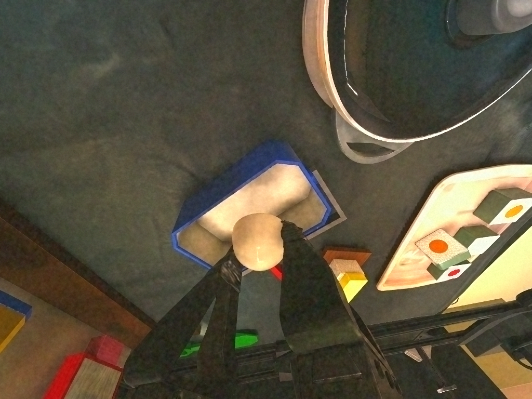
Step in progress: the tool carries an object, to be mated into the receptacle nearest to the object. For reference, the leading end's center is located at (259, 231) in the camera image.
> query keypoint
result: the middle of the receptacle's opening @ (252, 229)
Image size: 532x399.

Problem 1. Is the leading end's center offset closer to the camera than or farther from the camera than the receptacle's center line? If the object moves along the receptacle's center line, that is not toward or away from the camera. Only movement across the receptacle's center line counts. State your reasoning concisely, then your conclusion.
Leading end at (259, 231), receptacle at (252, 229)
Gap along the axis ≈ 13.0 mm
Pushed straight in, it lands at (258, 219)
Its miss has a component of 9.0 px closer to the camera
Scale that way ≈ 0.92 px/mm
Offset = 9.0 / 0.92 = 9.8 mm
Answer: closer

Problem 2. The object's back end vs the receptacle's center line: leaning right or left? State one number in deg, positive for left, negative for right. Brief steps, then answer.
Leading end at (259, 231)
20 mm back along its center line: (260, 254)
If it were straight, that would be at (262, 253)
The difference has a component of 2.9 px left
At about 1.55 px/mm, that's 2.9 / 1.55 = 1.9 mm
Its back end leans asin(1.9 / 20) = 5° that way, so its leading end points right
Answer: 5
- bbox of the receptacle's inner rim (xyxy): [166, 153, 333, 277]
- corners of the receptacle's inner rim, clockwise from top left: (166, 241), (290, 153), (333, 217), (227, 277)
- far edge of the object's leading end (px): (261, 247)
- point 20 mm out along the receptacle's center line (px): (253, 248)
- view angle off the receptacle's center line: 44°
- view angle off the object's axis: 50°
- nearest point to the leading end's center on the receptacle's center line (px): (253, 241)
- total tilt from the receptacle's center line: 7°
